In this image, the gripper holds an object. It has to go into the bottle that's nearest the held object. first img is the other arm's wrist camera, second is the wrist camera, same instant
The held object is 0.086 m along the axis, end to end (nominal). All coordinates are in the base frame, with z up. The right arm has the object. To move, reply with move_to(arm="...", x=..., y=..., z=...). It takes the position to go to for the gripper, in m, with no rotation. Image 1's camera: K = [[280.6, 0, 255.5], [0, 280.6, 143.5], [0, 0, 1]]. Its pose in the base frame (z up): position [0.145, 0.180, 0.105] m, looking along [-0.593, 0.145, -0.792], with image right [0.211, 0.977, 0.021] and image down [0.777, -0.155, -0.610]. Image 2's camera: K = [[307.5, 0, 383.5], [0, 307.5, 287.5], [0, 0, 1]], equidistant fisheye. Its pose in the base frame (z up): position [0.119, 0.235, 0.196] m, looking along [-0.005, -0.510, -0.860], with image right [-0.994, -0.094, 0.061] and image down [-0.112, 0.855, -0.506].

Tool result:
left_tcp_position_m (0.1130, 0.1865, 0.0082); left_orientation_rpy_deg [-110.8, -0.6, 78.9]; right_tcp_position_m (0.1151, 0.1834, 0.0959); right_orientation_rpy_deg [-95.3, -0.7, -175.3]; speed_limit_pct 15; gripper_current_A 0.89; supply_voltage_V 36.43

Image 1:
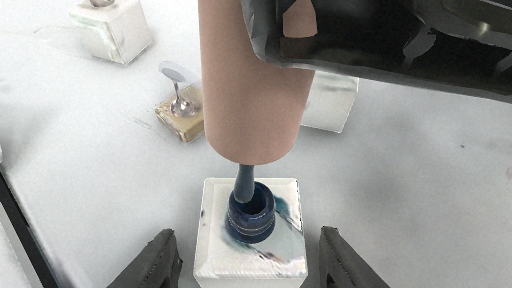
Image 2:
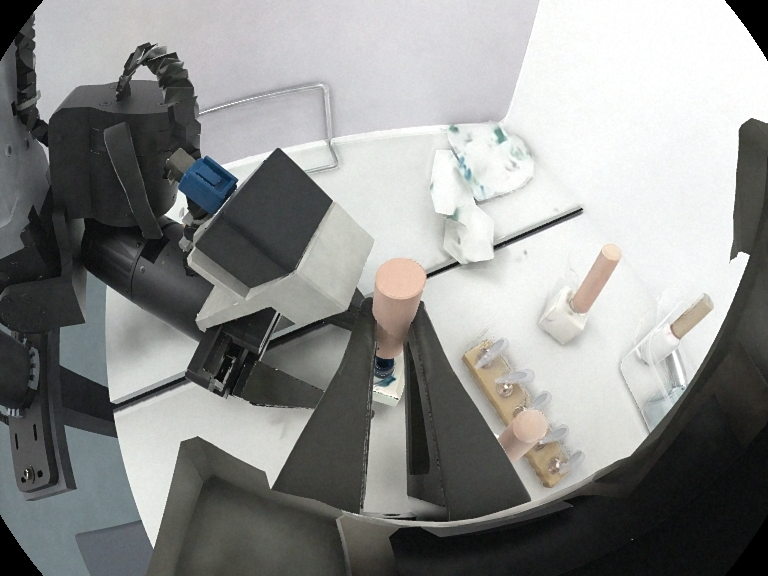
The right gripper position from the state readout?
(0.1151, 0.1834, 0.0959)

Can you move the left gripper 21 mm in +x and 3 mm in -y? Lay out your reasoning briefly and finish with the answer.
Now at (0.1130, 0.1865, 0.0082)
Move by (0.0210, -0.0030, 0.0000)
x: 0.1130 + 0.0210 = 0.1340
y: 0.1865 - 0.0030 = 0.1835
z: 0.0082 + 0.0000 = 0.0082
Answer: move_to(arm="left", x=0.1340, y=0.1835, z=0.0082)
